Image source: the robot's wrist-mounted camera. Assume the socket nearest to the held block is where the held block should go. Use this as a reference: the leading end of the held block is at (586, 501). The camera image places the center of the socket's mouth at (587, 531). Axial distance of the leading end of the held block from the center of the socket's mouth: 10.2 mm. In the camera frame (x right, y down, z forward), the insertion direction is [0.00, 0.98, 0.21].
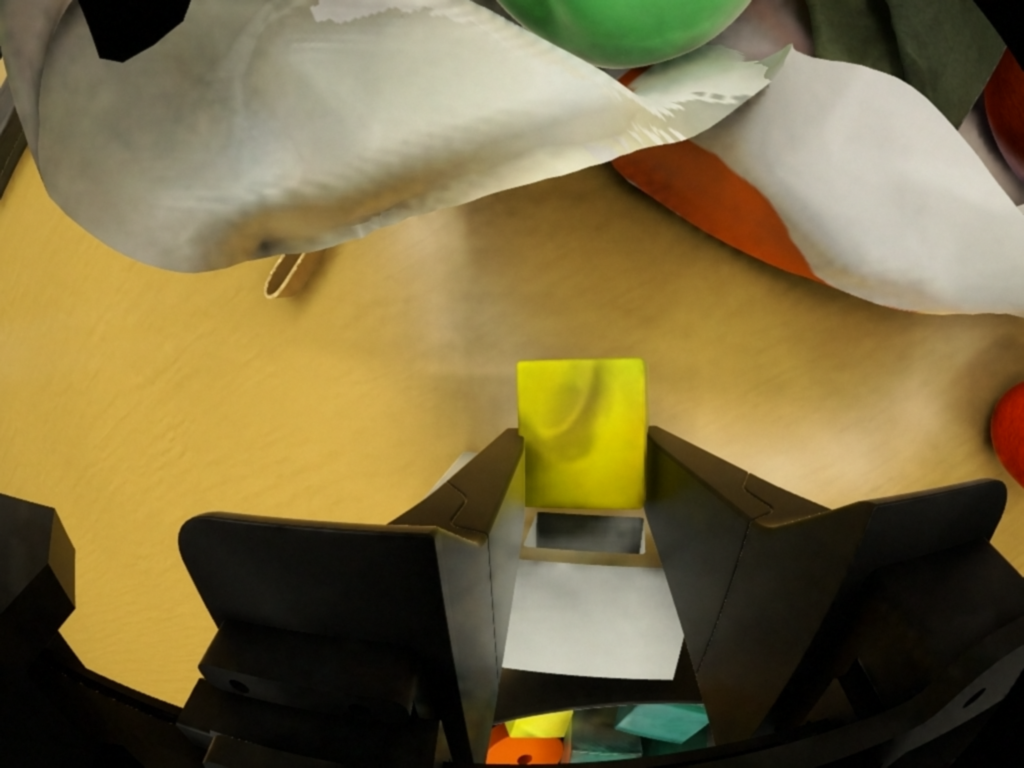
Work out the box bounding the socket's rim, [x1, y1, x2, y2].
[523, 511, 647, 554]
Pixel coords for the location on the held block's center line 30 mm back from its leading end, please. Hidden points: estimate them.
(585, 370)
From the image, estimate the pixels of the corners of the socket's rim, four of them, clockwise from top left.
(535, 511), (643, 517), (647, 554), (523, 546)
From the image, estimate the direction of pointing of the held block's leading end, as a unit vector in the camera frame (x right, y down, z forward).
[0.02, 1.00, 0.01]
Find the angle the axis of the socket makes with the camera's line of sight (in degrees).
61 deg
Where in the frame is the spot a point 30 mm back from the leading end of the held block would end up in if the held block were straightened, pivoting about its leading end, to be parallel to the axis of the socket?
(592, 373)
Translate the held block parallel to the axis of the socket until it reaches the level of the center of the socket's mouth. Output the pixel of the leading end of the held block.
(584, 539)
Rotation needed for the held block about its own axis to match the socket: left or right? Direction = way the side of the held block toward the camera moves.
right
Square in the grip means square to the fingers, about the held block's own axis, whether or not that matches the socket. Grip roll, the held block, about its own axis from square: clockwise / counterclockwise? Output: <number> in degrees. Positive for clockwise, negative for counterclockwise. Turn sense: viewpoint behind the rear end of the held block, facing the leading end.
16
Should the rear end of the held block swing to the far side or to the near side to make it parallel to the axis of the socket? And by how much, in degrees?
near side, 11 deg
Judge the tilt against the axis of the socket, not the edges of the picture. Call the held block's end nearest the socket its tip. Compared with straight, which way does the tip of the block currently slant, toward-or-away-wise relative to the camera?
Toward the camera
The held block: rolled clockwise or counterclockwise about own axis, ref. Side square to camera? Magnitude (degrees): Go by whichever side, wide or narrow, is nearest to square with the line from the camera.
clockwise, 9 deg
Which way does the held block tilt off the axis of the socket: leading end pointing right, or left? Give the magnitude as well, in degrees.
right, 3 deg
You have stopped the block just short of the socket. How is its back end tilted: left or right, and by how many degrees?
Left, 3°
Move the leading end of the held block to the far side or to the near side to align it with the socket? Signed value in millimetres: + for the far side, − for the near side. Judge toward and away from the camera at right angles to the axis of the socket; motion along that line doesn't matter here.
4
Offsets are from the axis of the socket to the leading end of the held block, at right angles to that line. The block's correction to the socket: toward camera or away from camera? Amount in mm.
Away from camera, 4 mm.
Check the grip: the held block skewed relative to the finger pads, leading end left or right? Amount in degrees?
0 deg
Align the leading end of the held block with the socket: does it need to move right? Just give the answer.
yes
